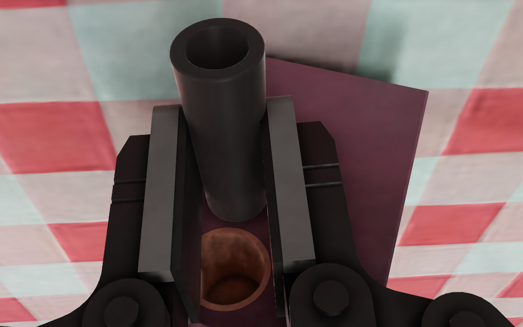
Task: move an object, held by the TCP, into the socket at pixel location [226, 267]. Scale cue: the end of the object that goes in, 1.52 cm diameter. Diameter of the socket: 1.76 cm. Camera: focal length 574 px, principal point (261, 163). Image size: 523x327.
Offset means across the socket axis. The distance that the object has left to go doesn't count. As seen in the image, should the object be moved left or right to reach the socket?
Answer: Left
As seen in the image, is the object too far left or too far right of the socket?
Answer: Too far right
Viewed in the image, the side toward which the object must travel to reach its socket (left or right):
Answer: Left
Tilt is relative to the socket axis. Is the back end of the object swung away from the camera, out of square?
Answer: Yes
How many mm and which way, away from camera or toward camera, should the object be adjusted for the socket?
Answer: 12.9 mm toward the camera.
